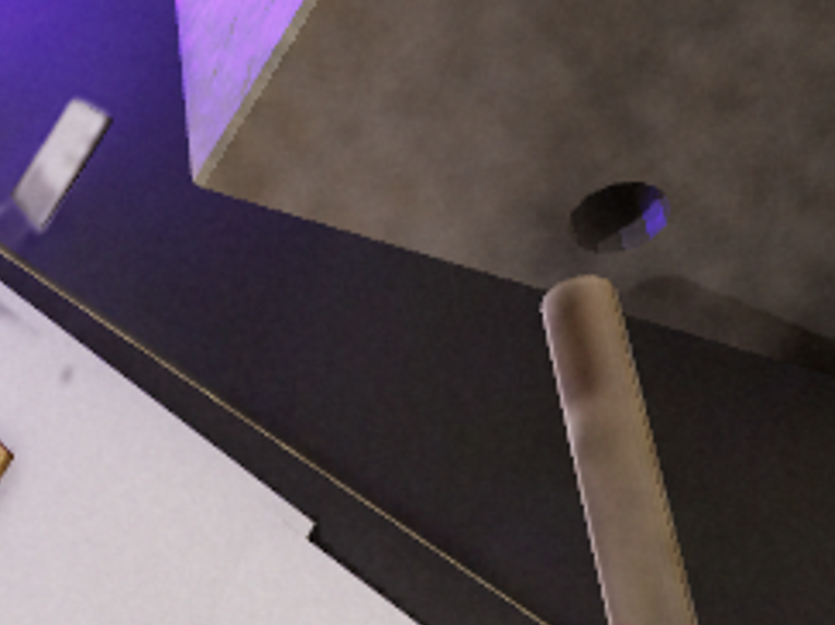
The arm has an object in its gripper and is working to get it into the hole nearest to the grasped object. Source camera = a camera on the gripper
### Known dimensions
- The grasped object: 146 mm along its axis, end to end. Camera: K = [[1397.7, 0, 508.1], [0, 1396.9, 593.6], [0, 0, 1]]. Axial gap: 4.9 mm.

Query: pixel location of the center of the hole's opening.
(619,218)
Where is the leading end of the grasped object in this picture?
(578,299)
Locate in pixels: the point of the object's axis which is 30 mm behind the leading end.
(637,556)
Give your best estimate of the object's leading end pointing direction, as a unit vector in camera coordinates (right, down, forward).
[-0.17, -0.90, 0.41]
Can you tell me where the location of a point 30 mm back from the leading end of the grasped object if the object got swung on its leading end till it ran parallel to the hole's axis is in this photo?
(637,553)
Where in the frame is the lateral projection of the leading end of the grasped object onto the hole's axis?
(628,256)
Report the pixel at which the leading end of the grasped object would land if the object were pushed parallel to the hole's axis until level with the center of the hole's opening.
(570,262)
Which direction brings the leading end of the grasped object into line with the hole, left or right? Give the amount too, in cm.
Right, 0.60 cm
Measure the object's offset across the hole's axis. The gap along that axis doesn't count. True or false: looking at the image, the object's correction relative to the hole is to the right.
True
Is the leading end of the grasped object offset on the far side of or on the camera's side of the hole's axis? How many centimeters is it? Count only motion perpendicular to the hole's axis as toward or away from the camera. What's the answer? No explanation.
Far side, 0.48 cm
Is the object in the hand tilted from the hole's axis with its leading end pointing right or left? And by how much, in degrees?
0 degrees
